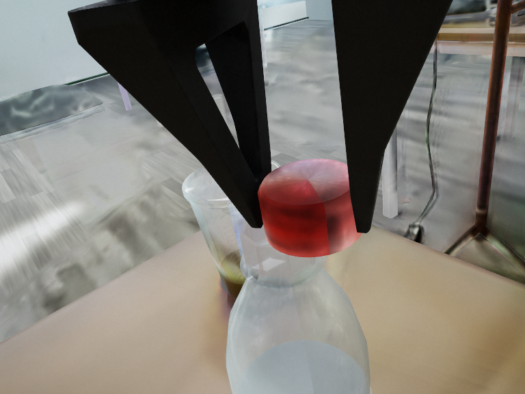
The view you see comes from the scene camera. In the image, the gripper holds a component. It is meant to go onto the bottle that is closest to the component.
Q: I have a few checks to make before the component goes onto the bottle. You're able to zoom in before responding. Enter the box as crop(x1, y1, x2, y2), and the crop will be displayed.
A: crop(160, 60, 450, 350)
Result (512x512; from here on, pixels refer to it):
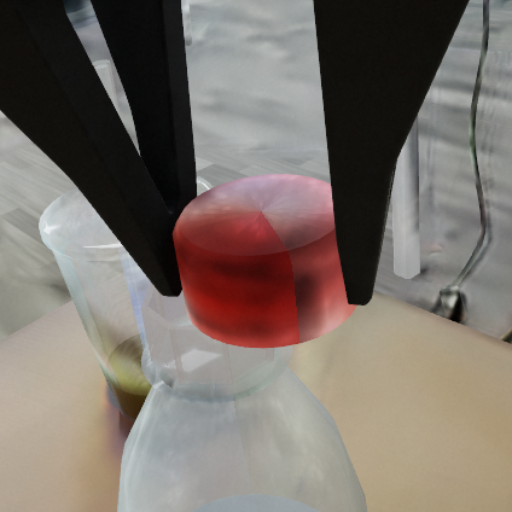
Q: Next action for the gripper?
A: Move the component 12.0 mm left and 11.4 mm farther from the camera. Then push it straight on.
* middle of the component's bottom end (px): (271, 293)
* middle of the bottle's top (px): (207, 292)
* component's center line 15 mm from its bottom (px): (261, 221)
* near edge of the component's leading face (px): (282, 346)
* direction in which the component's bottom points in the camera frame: [0.17, 0.86, 0.48]
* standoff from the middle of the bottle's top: 5.3 mm
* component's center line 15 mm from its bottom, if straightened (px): (263, 221)
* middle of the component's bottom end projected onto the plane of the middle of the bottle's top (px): (273, 317)
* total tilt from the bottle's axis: 1°
